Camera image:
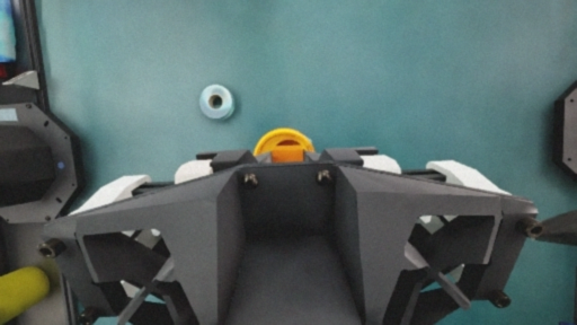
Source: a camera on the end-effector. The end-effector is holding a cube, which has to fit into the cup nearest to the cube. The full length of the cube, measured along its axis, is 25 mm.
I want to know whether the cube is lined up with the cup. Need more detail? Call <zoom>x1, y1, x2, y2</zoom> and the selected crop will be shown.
<zoom>220, 80, 340, 200</zoom>
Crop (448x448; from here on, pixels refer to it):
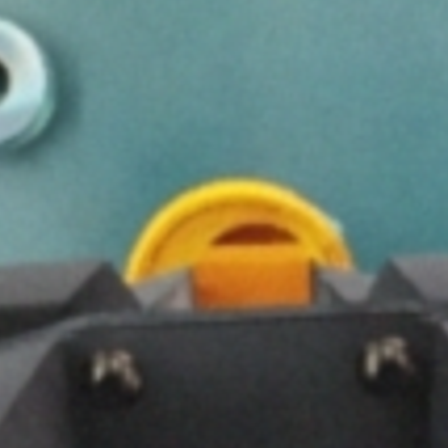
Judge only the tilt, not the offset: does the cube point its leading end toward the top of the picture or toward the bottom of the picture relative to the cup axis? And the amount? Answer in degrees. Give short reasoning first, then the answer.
Leading end at (255, 295)
10 mm back along its center line: (254, 303)
If it were straight, that would be at (252, 297)
The difference has a component of 6.2 px toward the bottom of the picture
At about 4.33 px/mm, that's 6.2 / 4.33 = 1.4 mm
Its back end leans asin(1.4 / 10) = 8° that way, so its leading end points toward the top of the picture
=> up, 8 degrees
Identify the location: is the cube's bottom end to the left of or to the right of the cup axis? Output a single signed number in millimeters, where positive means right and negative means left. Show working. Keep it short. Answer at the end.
Leading end at (255, 295), cup at (238, 302)
Gap along the axis ≈ 3.6 mm
Pushed straight in, it lands at (256, 294)
Its miss has a component of 18.2 px right
Scale that way ≈ 3.95 px/mm
Offset = 18.2 / 3.95 = 4.6 mm
=> 4.6
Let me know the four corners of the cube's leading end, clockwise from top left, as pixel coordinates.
(202, 247), (304, 242), (306, 341), (208, 345)
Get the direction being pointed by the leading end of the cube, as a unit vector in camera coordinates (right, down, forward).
[0.02, -0.21, 0.98]
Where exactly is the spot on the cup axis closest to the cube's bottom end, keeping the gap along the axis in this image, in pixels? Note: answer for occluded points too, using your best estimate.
(236, 303)
